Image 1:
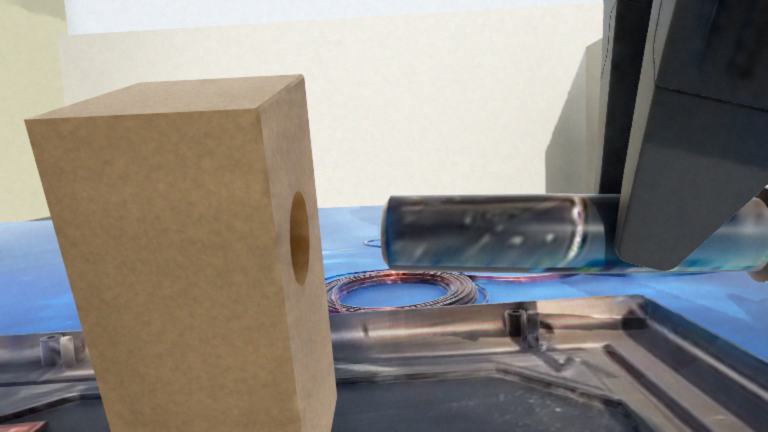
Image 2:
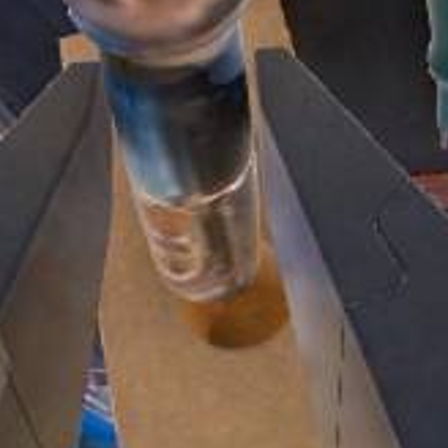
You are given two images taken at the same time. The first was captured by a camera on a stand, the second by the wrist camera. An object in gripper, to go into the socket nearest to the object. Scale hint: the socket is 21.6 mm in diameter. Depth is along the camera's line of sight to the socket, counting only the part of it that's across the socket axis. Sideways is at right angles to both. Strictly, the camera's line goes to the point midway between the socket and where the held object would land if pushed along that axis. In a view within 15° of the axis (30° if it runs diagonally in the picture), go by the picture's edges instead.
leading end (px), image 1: (385, 232)
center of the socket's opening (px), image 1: (300, 238)
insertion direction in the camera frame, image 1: [-1.00, 0.04, 0.06]
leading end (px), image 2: (208, 257)
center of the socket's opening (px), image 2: (237, 292)
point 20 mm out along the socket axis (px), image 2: (219, 254)
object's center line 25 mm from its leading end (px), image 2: (197, 194)
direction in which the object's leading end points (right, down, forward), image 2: [0.08, 0.56, 0.83]
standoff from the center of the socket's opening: 19 mm
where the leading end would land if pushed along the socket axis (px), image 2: (226, 293)
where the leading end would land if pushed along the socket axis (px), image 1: (302, 235)

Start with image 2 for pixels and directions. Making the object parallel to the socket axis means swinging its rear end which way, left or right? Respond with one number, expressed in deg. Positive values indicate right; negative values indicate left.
-6

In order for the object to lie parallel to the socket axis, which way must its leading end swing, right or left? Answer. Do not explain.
right

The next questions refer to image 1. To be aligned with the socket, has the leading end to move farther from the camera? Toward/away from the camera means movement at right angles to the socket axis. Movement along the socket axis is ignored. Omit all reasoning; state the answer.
no
